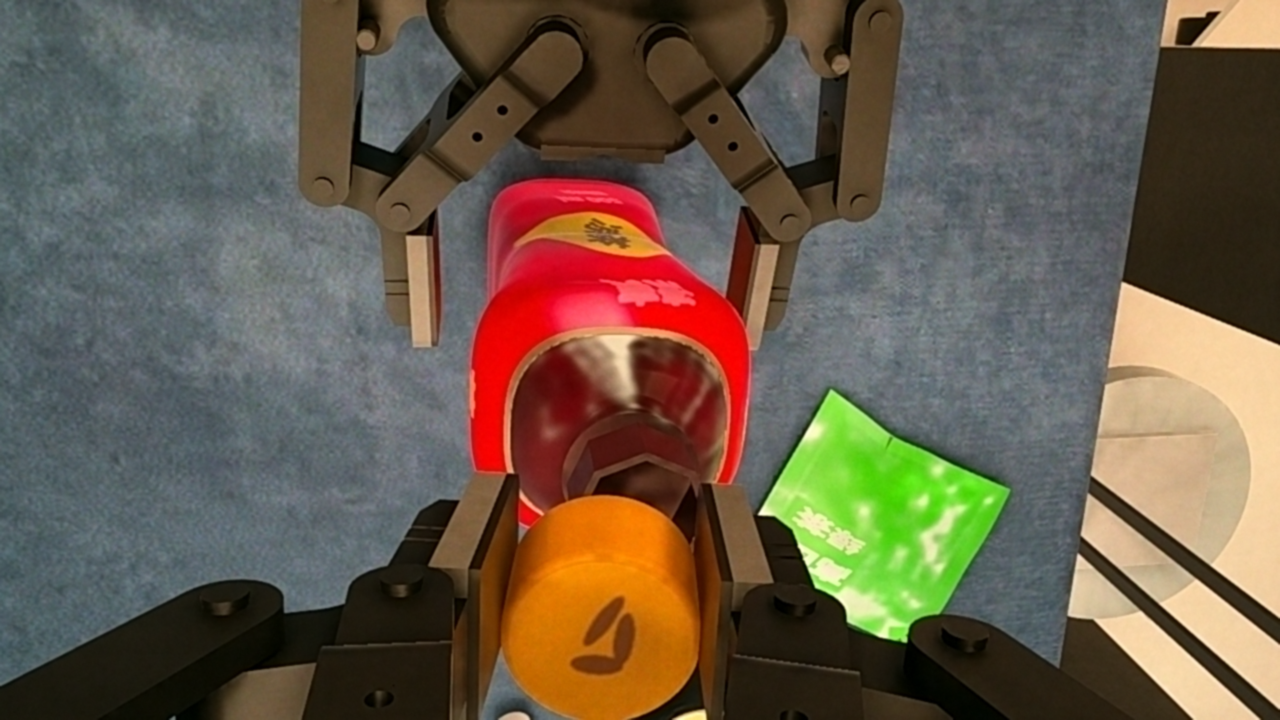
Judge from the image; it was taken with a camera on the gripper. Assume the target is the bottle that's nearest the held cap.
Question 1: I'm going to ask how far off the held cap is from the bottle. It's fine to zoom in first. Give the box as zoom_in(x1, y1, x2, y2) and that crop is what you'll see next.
zoom_in(400, 310, 810, 720)
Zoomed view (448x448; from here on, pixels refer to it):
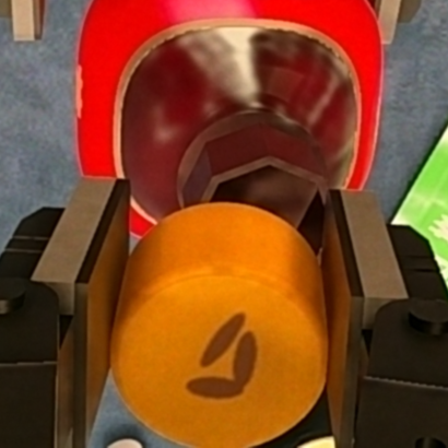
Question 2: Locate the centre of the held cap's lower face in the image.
(223, 291)
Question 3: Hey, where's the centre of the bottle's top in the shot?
(265, 227)
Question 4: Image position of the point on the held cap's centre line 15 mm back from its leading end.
(220, 351)
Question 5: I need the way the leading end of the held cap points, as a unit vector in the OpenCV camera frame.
[-0.01, -0.34, 0.94]
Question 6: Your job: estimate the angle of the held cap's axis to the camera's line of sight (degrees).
32°
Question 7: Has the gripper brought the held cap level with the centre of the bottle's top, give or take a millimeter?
no
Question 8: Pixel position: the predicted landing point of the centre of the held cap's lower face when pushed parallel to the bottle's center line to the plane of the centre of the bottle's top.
(215, 250)
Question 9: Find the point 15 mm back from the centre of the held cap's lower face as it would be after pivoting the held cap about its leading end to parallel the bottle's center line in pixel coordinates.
(233, 349)
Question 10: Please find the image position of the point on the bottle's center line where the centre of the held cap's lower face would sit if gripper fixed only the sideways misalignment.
(276, 267)
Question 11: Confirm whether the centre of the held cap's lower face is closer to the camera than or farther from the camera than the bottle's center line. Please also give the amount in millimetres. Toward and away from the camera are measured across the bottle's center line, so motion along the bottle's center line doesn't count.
farther, 2.0 mm
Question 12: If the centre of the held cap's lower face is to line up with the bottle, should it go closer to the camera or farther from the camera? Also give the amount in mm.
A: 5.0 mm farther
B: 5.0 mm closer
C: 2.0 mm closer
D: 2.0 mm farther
C
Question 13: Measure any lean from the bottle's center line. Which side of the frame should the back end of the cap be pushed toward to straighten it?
Right
